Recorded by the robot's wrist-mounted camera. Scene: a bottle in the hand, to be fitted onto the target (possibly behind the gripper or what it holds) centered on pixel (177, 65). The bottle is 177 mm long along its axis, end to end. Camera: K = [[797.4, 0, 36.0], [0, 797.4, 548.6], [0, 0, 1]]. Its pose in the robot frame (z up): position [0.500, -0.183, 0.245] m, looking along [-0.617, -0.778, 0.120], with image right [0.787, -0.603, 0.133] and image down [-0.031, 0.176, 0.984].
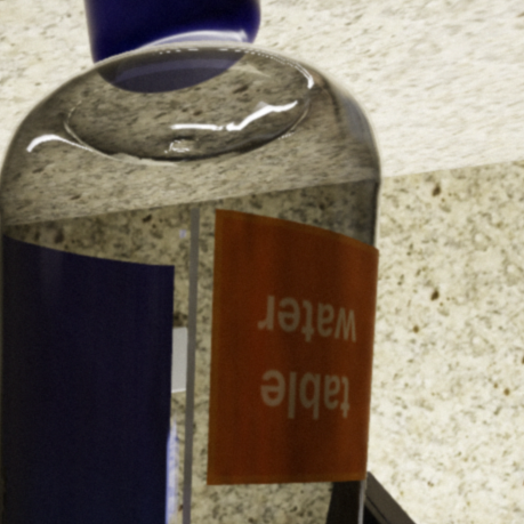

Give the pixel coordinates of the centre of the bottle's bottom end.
(184, 110)
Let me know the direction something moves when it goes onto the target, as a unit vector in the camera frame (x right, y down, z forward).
[-0.13, -0.98, -0.12]
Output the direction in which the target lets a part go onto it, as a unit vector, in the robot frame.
[0.00, 0.00, -1.00]
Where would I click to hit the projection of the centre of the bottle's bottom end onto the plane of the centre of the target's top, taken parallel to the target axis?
(179, 64)
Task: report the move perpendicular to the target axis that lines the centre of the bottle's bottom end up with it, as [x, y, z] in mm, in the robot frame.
[-0.4, 0.1, 0.0]
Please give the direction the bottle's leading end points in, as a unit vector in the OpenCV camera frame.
[0.01, -0.99, -0.13]
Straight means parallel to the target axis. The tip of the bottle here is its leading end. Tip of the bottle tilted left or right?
Right
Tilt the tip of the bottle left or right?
Left
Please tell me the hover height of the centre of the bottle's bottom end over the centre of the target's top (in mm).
8
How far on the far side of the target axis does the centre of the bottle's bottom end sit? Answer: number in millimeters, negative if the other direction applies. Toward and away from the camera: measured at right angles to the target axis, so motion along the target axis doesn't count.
0
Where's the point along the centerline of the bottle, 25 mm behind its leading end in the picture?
(180, 251)
